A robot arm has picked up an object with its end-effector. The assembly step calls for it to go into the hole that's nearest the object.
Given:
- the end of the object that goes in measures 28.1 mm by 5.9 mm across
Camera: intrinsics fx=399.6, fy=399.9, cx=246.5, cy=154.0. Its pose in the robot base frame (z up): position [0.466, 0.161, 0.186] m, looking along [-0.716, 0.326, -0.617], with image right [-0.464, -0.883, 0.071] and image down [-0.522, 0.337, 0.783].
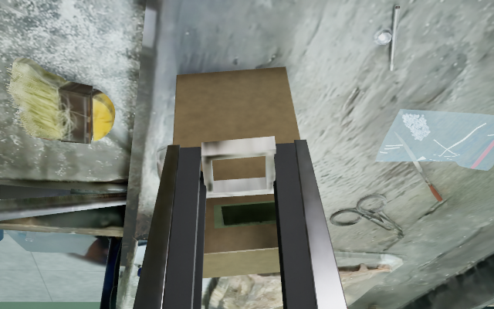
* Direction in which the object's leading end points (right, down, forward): [0.05, 0.62, 0.78]
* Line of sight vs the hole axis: 30 deg
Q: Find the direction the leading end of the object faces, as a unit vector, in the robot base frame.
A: [-0.91, 0.42, 0.01]
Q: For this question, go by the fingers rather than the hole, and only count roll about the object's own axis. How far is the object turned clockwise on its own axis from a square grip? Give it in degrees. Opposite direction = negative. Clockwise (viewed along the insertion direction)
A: -1
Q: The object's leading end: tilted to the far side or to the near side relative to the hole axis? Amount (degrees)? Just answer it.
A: 0 deg
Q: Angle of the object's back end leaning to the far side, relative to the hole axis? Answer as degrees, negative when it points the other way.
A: 0
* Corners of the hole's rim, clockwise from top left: (221, 206), (291, 200), (294, 220), (221, 225)
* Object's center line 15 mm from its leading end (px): (237, 167)
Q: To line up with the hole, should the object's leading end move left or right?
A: Right
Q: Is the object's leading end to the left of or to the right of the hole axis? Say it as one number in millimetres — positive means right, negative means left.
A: -6.7
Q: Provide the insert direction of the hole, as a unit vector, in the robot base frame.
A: [-0.90, 0.43, 0.00]
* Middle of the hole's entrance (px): (257, 213)
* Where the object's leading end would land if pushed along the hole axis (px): (242, 215)
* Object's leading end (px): (239, 189)
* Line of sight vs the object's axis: 34 deg
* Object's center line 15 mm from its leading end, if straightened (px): (238, 167)
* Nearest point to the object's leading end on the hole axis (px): (256, 187)
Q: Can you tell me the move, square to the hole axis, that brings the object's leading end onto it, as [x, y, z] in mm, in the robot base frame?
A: [-2.9, -6.0, -0.4]
